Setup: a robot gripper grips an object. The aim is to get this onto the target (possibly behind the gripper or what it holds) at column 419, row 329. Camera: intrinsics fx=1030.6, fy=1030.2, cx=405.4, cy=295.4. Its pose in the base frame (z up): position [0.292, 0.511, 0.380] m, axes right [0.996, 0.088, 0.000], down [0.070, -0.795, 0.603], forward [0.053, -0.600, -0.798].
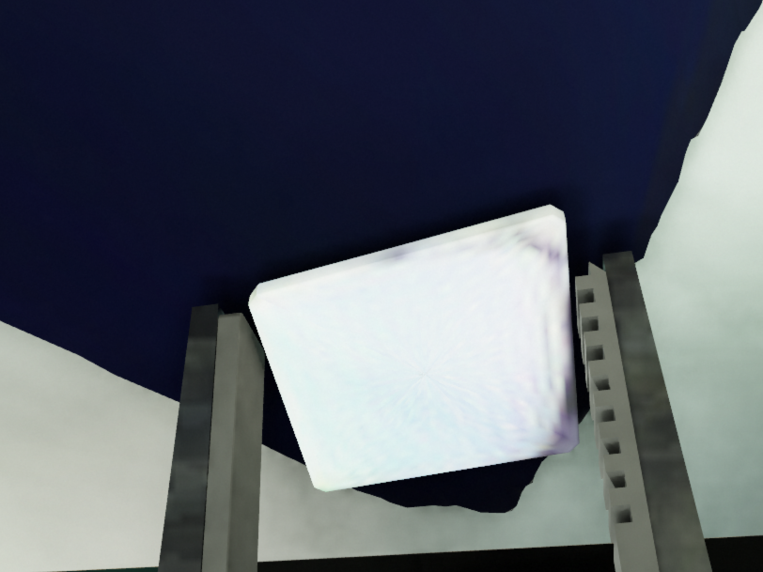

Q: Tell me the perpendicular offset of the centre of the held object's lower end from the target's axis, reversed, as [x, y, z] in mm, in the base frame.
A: [-1.1, 2.0, 0.0]
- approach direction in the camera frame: [0.00, -0.60, 0.80]
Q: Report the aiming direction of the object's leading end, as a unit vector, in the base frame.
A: [-0.01, 0.00, -1.00]
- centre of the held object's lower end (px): (426, 355)
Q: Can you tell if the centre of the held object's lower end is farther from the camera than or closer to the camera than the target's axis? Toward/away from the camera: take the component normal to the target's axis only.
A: farther
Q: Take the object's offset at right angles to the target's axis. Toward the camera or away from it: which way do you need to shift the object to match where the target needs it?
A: Toward
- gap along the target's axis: 3.0 mm
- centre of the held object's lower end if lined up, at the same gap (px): (419, 343)
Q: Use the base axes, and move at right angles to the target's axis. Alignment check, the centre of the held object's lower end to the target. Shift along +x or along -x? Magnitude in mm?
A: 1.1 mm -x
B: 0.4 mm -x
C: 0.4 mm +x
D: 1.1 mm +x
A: A
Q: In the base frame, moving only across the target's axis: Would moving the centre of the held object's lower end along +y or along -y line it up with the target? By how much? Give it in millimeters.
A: 2.0 mm +y
